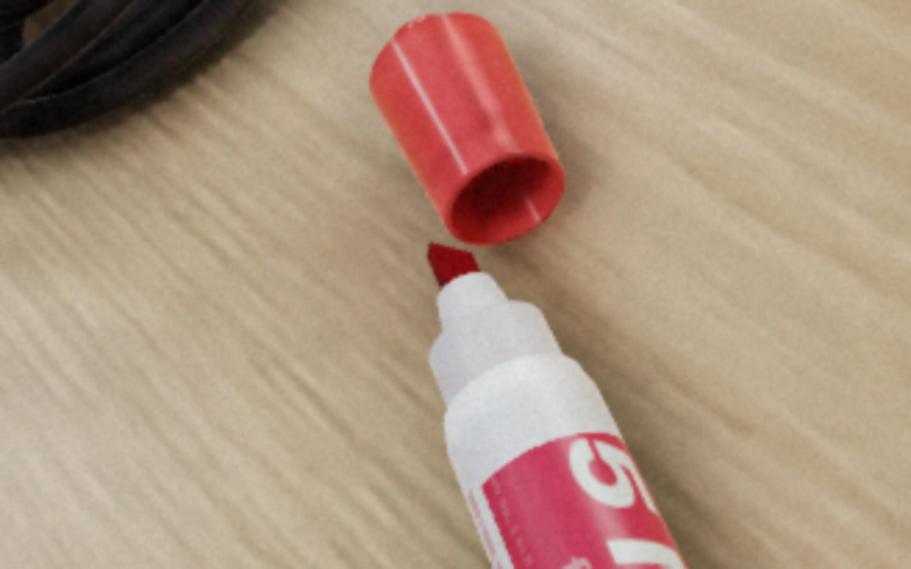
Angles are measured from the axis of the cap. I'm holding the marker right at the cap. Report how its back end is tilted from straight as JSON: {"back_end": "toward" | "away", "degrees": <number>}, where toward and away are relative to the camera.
{"back_end": "away", "degrees": 4.2}
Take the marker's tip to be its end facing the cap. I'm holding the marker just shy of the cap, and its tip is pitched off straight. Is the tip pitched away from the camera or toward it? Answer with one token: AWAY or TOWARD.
TOWARD
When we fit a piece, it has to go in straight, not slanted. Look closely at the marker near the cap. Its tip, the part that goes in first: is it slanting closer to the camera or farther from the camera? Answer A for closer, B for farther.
A
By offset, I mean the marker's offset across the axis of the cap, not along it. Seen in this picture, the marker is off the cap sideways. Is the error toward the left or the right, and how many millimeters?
Toward the left, 9.0 mm
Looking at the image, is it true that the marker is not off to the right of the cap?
Yes
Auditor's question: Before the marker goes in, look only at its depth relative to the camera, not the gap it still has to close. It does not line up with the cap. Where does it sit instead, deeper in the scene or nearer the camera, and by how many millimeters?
Nearer the camera, 5.9 mm
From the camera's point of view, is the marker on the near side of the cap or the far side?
The near side.
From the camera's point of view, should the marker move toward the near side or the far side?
Toward the far side.
